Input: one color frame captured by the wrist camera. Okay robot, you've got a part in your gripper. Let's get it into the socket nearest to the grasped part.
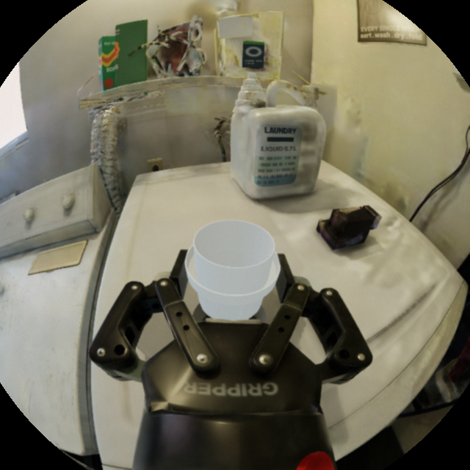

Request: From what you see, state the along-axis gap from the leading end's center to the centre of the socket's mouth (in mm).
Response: 4.8 mm
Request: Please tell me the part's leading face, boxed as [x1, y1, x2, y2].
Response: [198, 275, 261, 323]
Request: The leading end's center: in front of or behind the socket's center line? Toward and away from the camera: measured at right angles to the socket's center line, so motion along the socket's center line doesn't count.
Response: behind
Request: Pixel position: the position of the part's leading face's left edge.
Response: (198,296)
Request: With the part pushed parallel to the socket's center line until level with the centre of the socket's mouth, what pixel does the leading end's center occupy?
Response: (230,299)
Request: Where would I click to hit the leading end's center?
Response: (230,297)
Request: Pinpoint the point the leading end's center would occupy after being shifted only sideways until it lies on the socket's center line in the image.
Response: (228,319)
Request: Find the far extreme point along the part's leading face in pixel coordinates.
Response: (228,274)
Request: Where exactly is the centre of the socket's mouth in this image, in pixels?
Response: (229,321)
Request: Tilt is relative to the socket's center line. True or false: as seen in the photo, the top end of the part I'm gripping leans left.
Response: False
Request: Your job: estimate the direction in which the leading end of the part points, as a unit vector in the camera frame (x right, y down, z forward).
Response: [-0.06, 0.83, 0.55]
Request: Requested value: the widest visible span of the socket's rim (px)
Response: 76 px
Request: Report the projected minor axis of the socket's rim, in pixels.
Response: 67 px
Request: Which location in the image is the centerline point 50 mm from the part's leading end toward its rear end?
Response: (233,255)
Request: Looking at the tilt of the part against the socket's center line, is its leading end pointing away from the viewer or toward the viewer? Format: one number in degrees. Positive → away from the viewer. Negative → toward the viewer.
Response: -6.0
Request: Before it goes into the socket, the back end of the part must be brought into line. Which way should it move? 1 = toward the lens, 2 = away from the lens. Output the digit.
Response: 1
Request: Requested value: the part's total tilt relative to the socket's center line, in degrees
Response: 7.2°
